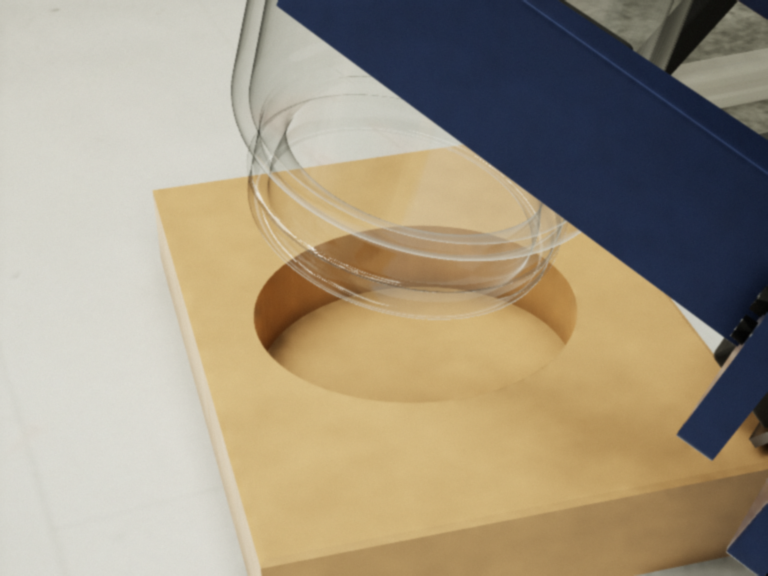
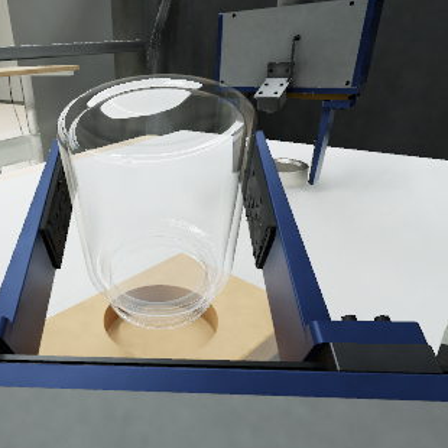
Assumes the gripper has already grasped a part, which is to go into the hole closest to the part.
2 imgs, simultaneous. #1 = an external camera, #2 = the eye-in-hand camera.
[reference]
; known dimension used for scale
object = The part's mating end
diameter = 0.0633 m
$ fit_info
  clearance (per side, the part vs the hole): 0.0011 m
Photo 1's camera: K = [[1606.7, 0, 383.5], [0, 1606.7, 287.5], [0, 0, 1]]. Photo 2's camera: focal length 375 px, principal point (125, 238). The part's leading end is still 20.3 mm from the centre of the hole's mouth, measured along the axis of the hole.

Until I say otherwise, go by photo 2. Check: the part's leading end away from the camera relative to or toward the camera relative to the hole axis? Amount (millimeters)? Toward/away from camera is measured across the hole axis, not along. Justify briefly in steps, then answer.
Photo 2: leading end at (158, 284), hole at (159, 316)
Photo 1: leading end at (399, 217), hole at (415, 306)
Let g be the gap along the axis, d the offset away from photo 2's camera, and s the offset to the right in photo 2
s ≈ -0.3 mm
In photo 2 it looks 17.7 mm out along the axis: 0.78 g + 0.62 d = 17.7
In photo 1 it looks -2.8 mm across the axis (right is positive): -0.88 d + 0.48 s = -2.8
Solving: g = 20.3 mm, d = 3.0 mm
Answer: 3.0 mm away
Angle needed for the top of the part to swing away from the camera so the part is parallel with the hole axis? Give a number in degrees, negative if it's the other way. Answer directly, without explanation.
+17
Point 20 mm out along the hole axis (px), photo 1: (413, 221)
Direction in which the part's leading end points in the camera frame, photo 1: [-0.22, 0.74, 0.63]
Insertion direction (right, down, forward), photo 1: [0.03, 0.84, 0.53]
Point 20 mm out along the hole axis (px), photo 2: (159, 287)
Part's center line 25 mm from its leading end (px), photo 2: (158, 252)
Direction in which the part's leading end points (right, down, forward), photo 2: [0.07, 0.73, 0.68]
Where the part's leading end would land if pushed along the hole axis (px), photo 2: (159, 313)
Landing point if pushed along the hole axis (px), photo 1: (401, 303)
